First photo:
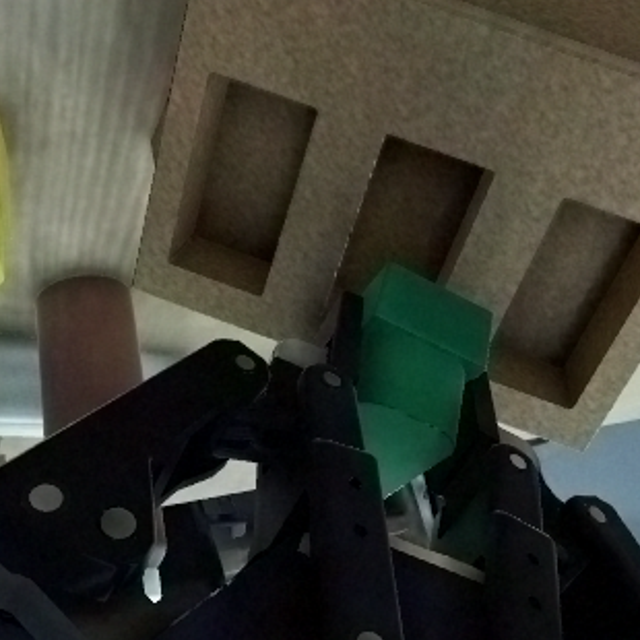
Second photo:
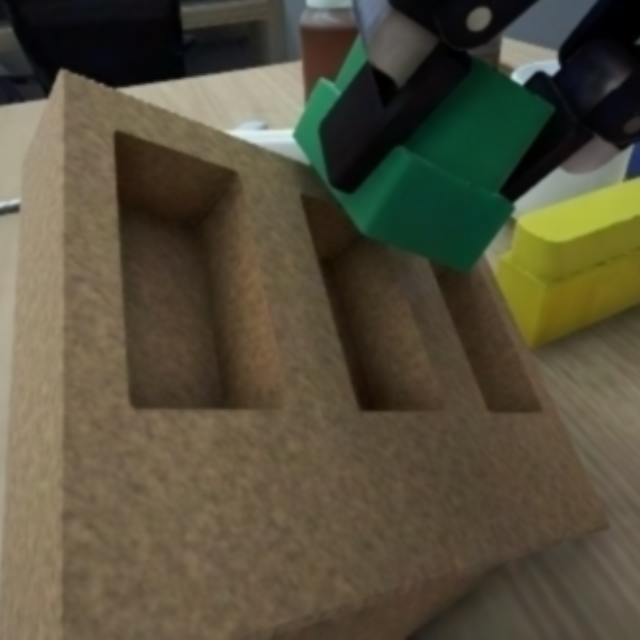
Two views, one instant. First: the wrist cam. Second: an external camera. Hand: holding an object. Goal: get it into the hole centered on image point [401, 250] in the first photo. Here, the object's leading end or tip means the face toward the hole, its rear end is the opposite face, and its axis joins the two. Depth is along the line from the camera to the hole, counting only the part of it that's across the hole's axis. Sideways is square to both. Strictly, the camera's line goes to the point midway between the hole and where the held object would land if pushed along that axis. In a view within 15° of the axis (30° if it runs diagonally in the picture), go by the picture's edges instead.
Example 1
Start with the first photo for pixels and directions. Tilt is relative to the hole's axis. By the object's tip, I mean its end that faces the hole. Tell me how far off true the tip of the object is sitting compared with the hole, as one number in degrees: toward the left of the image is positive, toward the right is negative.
-2°

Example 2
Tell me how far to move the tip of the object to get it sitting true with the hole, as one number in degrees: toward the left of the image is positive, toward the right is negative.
2°

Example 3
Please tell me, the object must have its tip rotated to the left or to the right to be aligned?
To the left.

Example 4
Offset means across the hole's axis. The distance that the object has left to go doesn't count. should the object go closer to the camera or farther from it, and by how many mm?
closer to the camera, 23.1 mm

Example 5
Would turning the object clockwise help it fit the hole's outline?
No.

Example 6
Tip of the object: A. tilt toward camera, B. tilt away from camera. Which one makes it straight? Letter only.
B
